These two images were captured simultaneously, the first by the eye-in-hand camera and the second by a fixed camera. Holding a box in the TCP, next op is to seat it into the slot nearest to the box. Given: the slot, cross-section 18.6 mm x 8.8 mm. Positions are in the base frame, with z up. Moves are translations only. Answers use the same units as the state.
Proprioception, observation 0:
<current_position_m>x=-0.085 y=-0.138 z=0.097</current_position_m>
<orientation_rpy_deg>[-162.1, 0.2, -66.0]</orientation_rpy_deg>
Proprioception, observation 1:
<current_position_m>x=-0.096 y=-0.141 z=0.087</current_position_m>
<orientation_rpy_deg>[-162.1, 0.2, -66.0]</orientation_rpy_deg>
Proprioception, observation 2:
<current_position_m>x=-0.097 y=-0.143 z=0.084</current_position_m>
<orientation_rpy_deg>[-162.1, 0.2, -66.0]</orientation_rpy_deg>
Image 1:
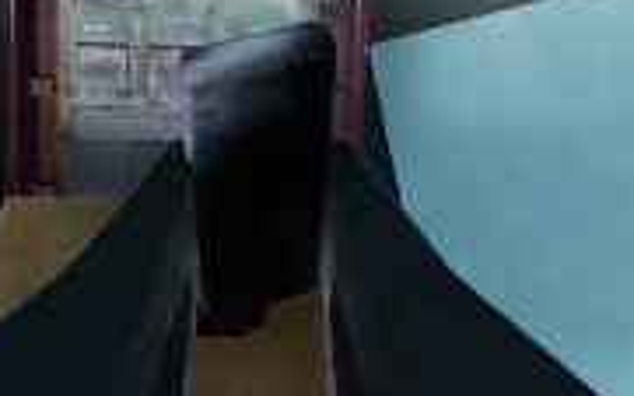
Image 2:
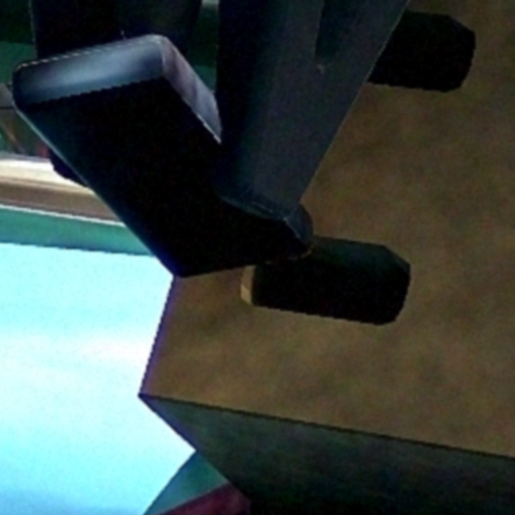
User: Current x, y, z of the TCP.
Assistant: x=-0.097 y=-0.143 z=0.084
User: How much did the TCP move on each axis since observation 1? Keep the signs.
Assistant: x=-0.001 y=-0.002 z=-0.003
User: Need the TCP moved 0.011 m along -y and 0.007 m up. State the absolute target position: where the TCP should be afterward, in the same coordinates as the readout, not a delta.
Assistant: x=-0.097 y=-0.154 z=0.091
